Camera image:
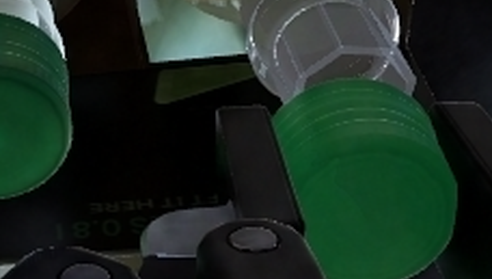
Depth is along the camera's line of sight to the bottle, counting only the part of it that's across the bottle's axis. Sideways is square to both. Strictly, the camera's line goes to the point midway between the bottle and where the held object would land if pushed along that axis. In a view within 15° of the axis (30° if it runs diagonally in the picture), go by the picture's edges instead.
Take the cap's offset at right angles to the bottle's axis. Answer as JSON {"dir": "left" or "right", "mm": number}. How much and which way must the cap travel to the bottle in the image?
{"dir": "right", "mm": 4.2}
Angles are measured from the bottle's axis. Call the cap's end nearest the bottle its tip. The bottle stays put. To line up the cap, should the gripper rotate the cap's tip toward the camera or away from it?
Rotate the tip 7.6° toward the camera.
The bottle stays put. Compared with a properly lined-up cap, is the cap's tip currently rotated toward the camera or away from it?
The tip is rotated 7.6° away from the camera.
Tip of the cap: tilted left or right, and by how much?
Right by 2.9°
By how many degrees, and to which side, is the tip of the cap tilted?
2.9° to the right
